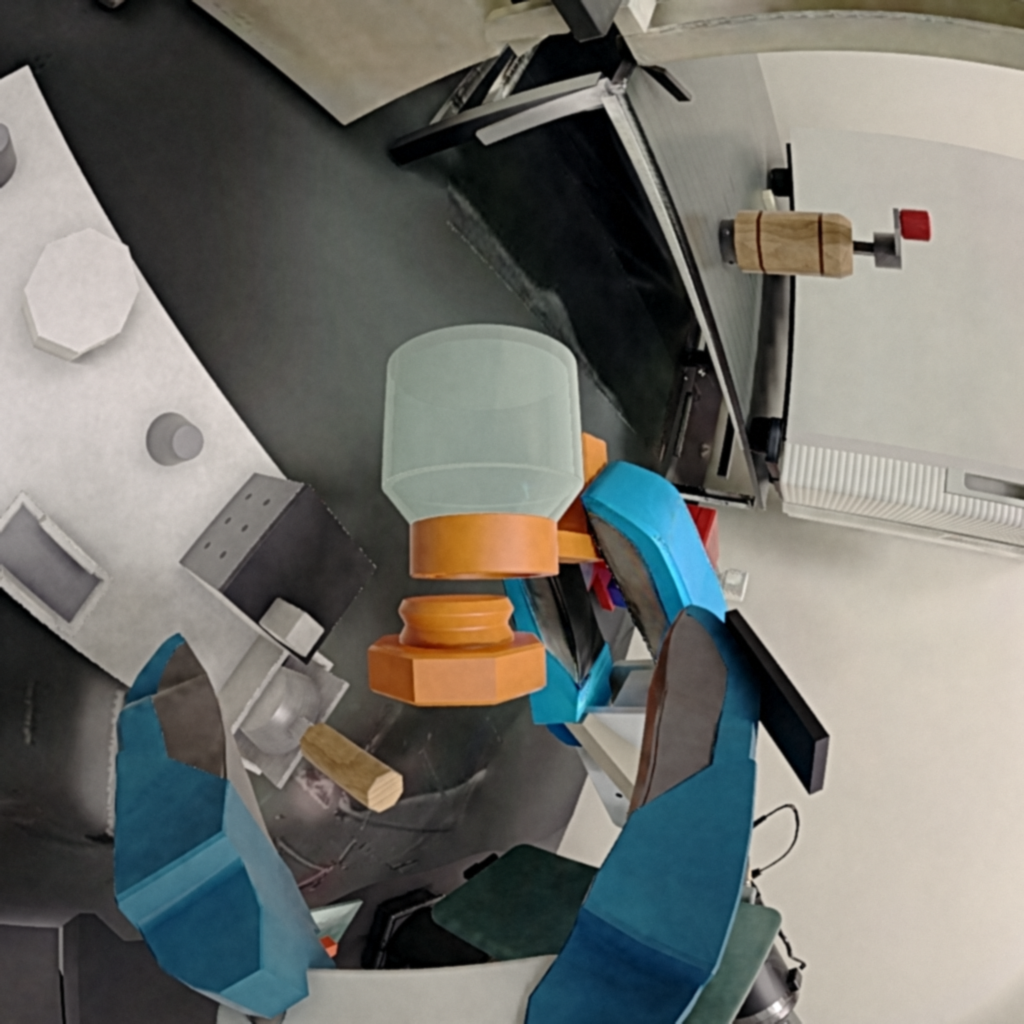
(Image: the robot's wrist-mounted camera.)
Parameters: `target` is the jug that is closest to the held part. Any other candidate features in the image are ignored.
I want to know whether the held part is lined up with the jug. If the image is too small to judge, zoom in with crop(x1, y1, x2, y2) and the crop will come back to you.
crop(230, 450, 560, 780)
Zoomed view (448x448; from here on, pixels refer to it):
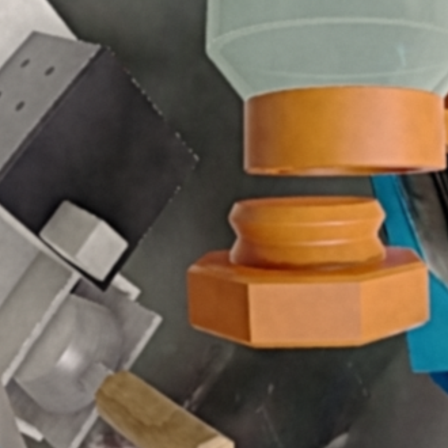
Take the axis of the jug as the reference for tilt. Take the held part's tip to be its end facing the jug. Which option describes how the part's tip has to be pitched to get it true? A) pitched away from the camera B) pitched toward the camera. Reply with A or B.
A
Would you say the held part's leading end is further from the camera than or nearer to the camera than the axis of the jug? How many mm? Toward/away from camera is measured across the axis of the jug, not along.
Can't tell exactly from this view: probably between 8.0 mm nearer and 14.0 mm further. I'd look again from closer, or from another side.
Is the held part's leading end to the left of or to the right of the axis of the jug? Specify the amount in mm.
Left, 7.8 mm
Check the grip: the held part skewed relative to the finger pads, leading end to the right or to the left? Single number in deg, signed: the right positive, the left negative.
2.0
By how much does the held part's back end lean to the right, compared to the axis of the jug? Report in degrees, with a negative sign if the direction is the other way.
0.4
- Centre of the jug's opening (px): (345, 171)
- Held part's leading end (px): (306, 201)
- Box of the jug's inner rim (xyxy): [266, 167, 424, 174]
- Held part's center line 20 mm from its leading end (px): (309, 302)
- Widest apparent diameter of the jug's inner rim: 158 px
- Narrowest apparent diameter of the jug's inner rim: 7 px
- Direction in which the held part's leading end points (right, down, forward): [-0.03, -0.99, 0.10]
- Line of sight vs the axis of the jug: 87.5 deg
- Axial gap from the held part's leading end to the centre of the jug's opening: 6.0 mm
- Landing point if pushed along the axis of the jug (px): (305, 170)
